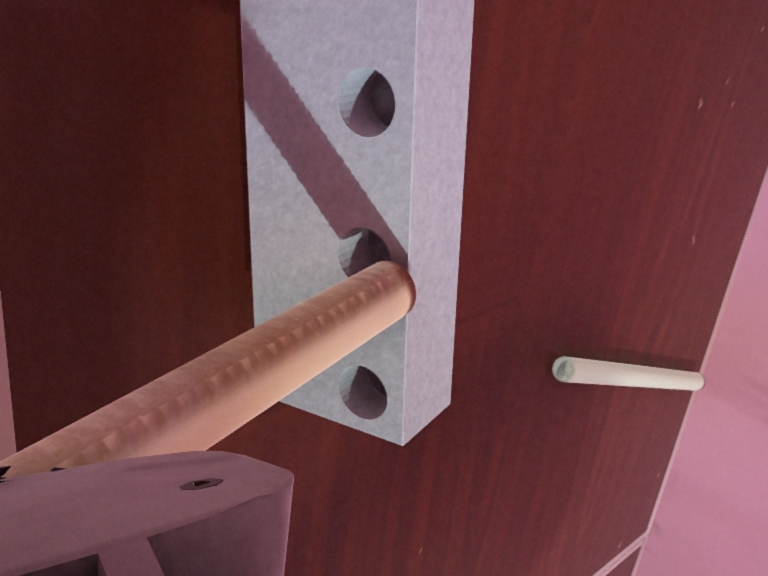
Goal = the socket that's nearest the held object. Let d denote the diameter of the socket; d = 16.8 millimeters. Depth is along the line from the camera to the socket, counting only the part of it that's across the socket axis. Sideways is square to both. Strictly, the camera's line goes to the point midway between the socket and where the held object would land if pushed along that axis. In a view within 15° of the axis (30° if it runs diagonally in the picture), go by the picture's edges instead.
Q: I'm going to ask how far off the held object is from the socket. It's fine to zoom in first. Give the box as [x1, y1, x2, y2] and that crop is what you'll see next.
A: [250, 130, 560, 440]
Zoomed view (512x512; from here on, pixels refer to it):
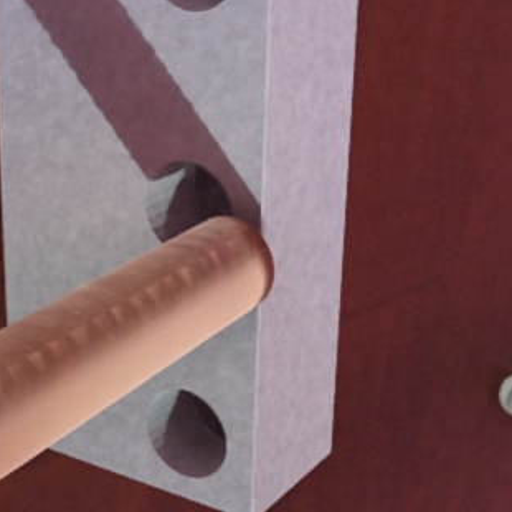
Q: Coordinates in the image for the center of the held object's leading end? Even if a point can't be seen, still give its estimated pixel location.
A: (231, 263)
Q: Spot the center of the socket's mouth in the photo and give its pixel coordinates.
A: (188, 211)
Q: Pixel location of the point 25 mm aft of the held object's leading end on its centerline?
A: (142, 316)
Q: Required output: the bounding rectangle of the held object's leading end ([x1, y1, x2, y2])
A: [189, 216, 274, 309]
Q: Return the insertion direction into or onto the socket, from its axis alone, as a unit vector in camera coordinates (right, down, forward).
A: [0.53, -0.30, 0.79]
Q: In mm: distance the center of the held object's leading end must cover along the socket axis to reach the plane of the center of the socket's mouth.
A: 5 mm
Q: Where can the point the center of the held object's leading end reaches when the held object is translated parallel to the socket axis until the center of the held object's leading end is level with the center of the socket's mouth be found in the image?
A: (246, 254)
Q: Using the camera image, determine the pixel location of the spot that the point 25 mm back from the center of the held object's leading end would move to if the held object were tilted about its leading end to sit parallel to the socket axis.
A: (137, 316)
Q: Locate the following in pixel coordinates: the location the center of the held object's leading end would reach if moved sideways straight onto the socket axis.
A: (172, 219)
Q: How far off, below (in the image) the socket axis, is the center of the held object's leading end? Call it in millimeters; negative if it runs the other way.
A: 10
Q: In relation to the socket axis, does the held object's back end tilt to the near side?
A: Yes
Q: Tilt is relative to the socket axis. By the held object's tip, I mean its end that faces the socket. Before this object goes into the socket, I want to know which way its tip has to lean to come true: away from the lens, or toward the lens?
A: Toward the lens
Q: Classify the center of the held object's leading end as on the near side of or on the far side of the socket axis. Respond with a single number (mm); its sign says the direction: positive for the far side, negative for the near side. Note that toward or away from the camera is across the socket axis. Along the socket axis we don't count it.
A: -6
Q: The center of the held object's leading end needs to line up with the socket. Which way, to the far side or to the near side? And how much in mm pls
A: Far side, 6 mm
